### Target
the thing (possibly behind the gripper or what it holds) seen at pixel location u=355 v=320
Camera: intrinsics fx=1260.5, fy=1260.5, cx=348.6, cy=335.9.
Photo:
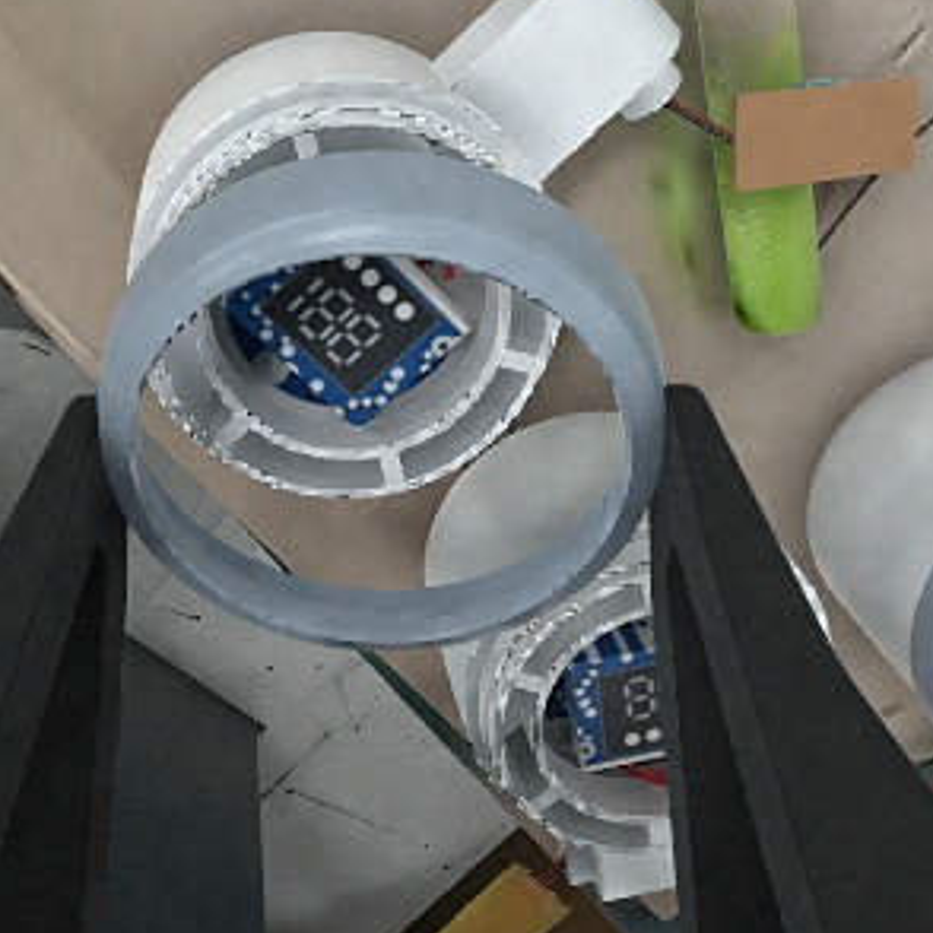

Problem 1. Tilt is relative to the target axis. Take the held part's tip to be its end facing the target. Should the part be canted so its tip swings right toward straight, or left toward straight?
Left
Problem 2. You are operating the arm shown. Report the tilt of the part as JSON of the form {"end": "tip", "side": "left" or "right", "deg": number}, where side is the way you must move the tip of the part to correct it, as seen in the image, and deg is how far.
{"end": "tip", "side": "left", "deg": 11}
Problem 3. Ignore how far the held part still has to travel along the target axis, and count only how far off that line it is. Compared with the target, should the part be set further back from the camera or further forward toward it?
Further forward
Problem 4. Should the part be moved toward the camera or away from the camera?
toward the camera
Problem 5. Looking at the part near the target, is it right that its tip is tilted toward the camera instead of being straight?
Yes
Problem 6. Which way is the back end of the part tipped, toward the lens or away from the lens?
Away from the lens
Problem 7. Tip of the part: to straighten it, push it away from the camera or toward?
Away
